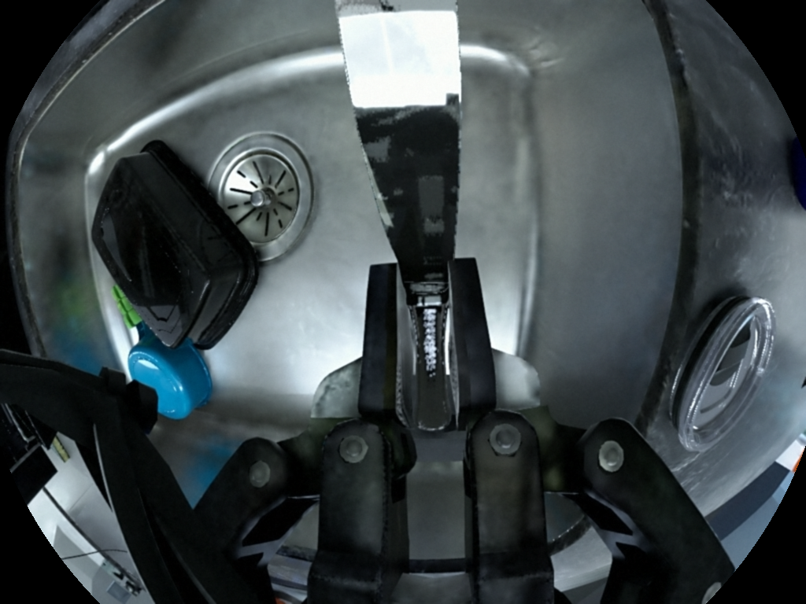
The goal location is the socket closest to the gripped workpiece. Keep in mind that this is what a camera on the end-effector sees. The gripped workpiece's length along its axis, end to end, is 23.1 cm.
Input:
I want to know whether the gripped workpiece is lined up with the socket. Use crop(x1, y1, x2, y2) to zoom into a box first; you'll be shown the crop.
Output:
crop(390, 360, 500, 470)
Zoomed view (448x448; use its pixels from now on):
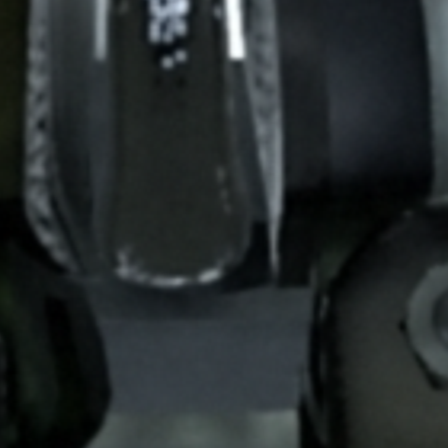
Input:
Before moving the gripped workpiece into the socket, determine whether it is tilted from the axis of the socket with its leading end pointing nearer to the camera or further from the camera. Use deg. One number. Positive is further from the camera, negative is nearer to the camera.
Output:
2
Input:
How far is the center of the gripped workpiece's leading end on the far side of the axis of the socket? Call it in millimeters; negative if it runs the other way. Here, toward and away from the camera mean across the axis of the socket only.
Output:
-4
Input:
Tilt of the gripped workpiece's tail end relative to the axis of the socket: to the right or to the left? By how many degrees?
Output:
1° left
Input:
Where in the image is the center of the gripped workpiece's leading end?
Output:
[173, 262]
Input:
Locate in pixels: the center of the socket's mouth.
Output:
[210, 254]
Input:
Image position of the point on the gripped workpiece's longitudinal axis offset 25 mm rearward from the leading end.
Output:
[172, 201]
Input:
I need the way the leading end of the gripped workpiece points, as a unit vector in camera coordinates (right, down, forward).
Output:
[0.09, 0.67, 0.74]
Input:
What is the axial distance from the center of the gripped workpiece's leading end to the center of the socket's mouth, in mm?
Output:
7
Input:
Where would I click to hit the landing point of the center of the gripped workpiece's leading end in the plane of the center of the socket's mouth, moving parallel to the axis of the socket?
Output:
[172, 278]
